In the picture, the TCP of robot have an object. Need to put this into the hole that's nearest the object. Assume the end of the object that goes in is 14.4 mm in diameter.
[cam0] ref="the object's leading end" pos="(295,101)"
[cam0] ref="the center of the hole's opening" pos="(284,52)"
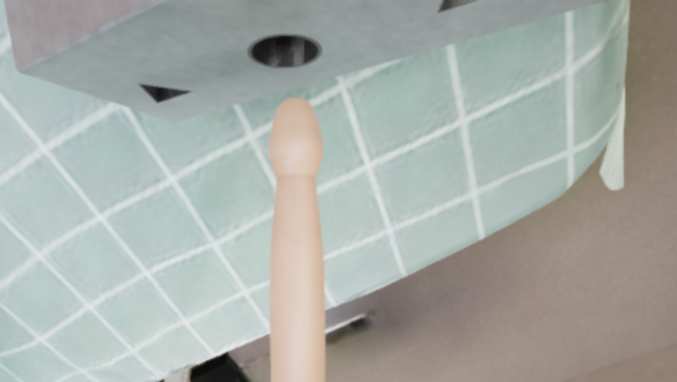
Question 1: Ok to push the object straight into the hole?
No. Tilt the object's tail end 5 degrees away from the camera, pivoting on its leading end. Move the object 2.4 mm left and 5.4 mm away from the camera. Then push it straight in.
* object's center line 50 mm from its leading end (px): (297,300)
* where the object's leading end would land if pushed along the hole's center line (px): (293,42)
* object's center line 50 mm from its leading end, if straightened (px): (299,300)
